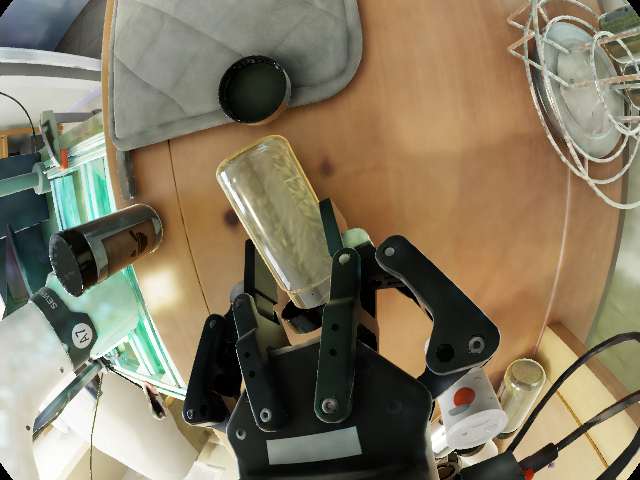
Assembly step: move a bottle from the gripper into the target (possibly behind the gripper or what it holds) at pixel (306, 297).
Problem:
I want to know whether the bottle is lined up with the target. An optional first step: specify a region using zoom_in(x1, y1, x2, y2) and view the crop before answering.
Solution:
zoom_in(200, 70, 500, 370)
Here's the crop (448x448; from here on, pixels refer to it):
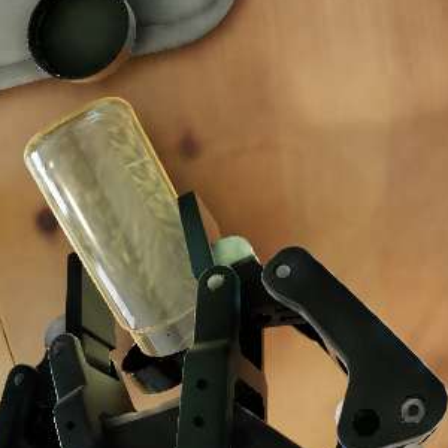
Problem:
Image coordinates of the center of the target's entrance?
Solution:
(159, 339)
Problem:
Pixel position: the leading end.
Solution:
(183, 324)
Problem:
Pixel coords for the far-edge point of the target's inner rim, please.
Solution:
(152, 327)
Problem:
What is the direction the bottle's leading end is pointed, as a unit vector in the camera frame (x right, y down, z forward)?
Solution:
[0.45, 0.85, 0.27]
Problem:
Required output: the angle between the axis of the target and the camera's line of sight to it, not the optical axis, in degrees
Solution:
71
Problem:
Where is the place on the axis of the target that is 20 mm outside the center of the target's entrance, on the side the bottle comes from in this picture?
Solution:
(132, 304)
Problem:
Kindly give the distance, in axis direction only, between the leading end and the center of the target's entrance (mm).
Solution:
5
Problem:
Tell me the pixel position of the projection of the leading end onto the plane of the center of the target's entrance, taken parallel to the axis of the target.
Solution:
(190, 332)
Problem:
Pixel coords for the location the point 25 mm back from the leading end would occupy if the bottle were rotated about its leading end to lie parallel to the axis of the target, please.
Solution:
(146, 275)
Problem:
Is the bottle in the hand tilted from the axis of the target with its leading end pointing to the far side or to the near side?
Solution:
far side
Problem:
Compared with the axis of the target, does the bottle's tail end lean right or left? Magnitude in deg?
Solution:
6° right
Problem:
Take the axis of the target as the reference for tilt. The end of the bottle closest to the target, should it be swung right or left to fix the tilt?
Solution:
It should be swung right.
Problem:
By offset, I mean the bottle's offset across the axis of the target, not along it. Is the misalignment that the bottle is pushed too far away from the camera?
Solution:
No
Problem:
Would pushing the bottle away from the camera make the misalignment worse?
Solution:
No
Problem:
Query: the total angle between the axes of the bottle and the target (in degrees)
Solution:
9
